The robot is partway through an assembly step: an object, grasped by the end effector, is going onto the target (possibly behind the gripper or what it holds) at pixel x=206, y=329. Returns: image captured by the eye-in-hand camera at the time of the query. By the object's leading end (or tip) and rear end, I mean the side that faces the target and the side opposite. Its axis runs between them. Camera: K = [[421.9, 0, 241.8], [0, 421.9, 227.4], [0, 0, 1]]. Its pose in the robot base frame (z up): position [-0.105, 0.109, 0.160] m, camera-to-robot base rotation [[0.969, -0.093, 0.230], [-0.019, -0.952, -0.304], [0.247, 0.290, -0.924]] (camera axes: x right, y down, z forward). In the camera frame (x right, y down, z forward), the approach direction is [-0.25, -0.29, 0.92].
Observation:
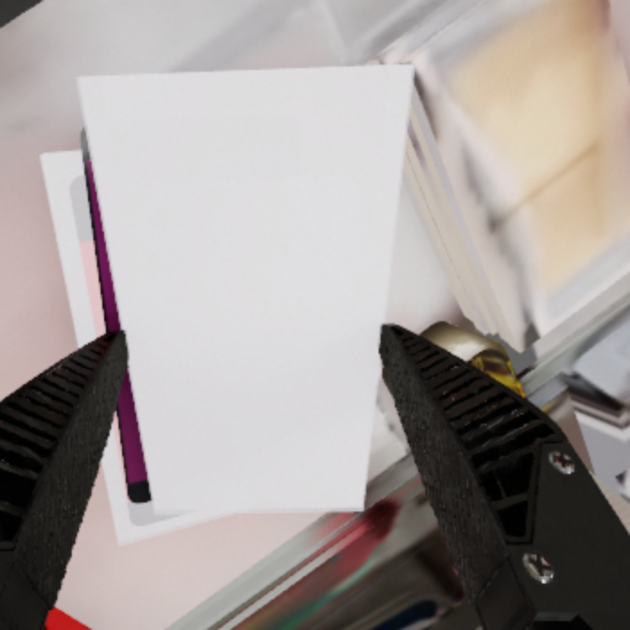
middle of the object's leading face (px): (252, 340)
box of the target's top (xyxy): [76, 113, 301, 507]
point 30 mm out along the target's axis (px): (222, 376)
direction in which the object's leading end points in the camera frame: [0.01, -0.39, 0.92]
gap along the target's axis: 21.9 mm
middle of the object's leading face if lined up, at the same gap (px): (217, 361)
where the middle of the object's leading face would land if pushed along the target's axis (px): (237, 310)

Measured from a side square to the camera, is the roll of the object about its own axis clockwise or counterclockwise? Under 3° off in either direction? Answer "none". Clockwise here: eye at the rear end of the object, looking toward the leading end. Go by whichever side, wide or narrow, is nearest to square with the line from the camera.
none

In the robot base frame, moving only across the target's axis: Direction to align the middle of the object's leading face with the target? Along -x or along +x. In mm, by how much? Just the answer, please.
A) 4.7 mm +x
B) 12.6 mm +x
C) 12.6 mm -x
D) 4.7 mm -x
C

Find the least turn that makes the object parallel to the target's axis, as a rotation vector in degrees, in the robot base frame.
[-5, 15, 0]

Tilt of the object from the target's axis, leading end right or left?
right

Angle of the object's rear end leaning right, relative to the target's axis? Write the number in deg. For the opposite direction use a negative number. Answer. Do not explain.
-16

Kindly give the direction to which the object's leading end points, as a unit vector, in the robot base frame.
[0.26, 0.09, -0.96]

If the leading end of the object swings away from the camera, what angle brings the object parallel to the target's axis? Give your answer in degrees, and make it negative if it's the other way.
1

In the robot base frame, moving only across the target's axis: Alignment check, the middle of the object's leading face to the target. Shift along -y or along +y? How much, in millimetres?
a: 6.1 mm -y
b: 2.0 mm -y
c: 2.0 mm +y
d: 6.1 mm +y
a

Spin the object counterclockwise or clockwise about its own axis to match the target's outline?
clockwise

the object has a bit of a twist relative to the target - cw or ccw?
ccw
